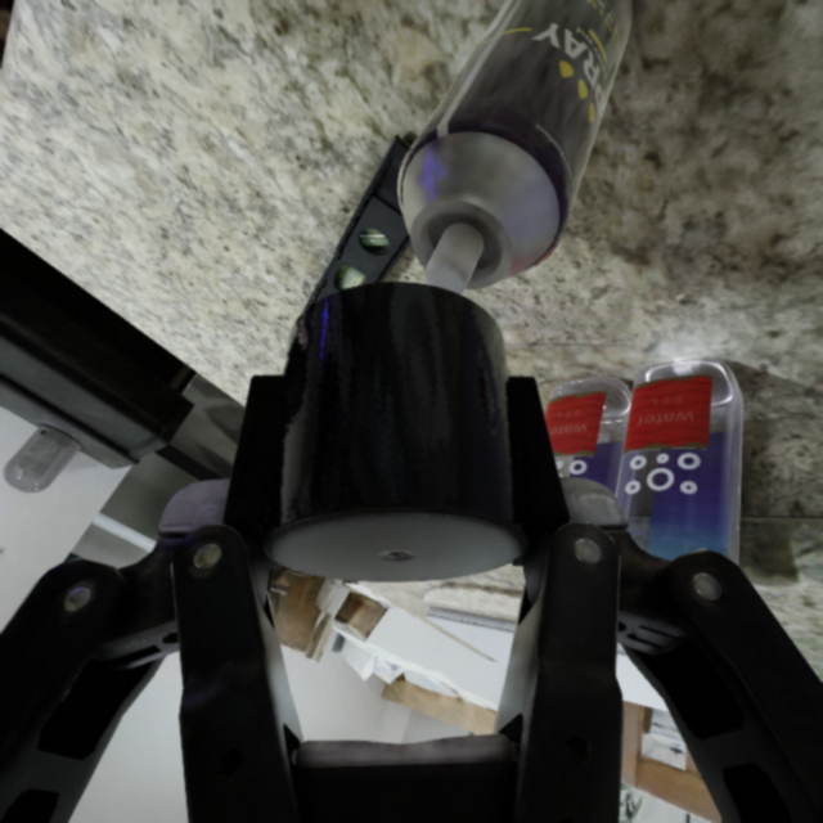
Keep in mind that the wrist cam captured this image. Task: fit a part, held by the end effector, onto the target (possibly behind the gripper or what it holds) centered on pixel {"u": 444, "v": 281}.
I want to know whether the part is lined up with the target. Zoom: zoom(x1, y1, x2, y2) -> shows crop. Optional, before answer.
zoom(230, 190, 610, 570)
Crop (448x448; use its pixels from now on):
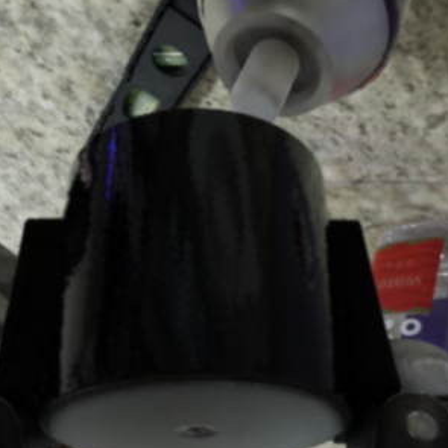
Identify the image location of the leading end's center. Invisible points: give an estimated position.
[196, 198]
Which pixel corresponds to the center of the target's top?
[253, 108]
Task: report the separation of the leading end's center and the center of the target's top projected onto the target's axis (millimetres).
28.0
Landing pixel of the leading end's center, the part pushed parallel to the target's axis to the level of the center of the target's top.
[239, 106]
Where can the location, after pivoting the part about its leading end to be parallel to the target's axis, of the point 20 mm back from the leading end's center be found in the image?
[158, 278]
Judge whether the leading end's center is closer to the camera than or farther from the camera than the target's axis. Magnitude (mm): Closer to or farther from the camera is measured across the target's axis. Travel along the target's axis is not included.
1.4 mm farther
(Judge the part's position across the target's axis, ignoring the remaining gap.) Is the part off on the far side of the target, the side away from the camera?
Yes
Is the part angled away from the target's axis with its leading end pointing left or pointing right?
left
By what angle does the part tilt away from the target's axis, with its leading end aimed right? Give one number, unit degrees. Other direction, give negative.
-20.7
